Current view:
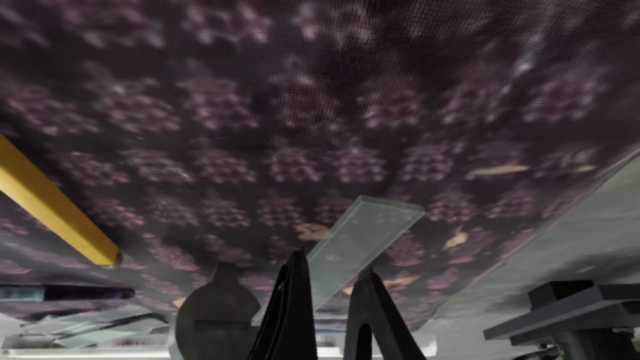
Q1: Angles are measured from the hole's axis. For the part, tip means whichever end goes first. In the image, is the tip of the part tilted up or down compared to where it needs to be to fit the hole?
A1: down

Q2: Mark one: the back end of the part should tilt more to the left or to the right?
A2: left

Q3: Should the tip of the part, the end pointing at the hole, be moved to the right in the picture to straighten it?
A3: Yes

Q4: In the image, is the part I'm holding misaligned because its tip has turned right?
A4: No

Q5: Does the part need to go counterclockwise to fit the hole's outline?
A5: No

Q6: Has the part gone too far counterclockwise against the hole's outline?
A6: Yes

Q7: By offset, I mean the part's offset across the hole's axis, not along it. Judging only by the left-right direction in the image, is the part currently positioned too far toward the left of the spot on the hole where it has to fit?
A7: No

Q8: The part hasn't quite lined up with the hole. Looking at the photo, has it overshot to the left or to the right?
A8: It has overshot to the right.

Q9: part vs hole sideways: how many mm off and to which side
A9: 23.7 mm, right

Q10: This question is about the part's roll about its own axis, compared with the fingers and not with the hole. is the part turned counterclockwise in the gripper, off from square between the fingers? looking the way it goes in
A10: yes

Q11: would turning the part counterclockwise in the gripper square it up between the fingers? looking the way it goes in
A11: no

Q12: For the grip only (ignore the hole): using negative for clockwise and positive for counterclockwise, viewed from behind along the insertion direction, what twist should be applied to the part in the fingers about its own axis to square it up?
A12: -11°
